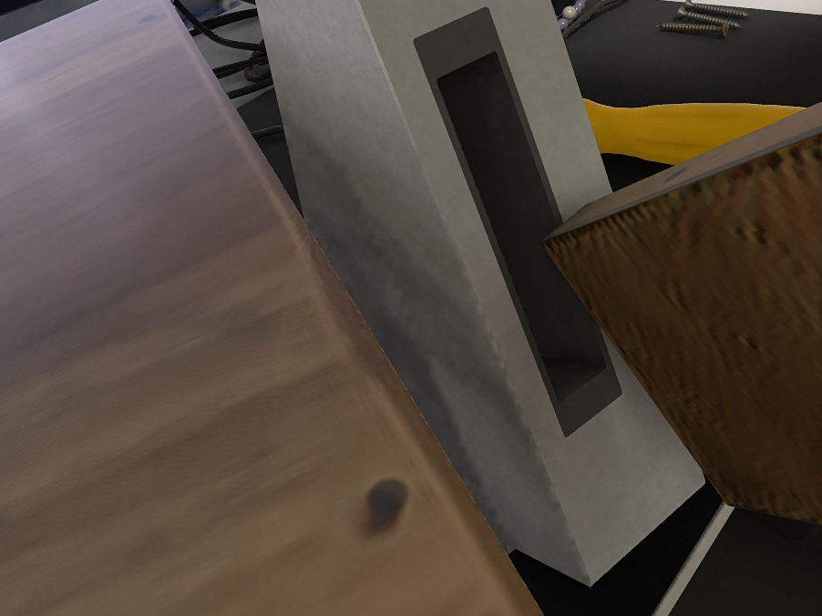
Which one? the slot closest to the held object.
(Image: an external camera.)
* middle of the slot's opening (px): (529, 236)
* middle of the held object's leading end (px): (657, 357)
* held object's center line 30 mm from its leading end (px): (781, 349)
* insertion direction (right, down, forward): [-0.46, -0.09, 0.88]
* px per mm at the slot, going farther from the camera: 4.1
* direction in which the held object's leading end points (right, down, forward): [-0.25, 0.05, 0.97]
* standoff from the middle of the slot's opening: 10 mm
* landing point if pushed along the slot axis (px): (616, 352)
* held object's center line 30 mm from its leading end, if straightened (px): (811, 376)
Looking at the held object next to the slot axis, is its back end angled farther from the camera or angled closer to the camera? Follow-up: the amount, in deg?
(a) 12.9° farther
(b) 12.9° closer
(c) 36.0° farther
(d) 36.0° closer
b
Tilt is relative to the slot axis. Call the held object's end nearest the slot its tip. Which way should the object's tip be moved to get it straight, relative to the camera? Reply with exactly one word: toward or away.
toward
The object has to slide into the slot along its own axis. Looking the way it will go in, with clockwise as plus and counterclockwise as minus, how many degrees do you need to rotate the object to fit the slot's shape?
+8.3°
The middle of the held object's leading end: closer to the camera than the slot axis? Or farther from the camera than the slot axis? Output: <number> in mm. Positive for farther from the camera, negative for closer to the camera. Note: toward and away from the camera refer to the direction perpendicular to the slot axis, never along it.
+25
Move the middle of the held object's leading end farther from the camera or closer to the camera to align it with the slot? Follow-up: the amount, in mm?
closer, 25 mm
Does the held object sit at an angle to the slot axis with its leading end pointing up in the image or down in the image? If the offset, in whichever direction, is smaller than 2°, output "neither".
down
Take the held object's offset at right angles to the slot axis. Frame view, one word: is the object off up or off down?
down
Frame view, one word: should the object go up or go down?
up
